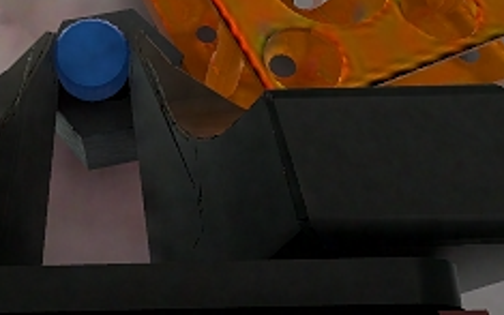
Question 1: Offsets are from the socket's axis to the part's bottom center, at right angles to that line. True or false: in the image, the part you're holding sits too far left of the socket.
True
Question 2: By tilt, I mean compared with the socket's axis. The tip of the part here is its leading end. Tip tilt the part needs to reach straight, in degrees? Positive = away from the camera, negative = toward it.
-13.3°
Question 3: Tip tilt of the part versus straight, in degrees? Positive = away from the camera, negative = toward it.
+13.3°
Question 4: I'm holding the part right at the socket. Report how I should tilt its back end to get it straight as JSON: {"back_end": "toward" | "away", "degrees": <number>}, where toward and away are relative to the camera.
{"back_end": "away", "degrees": 13.3}
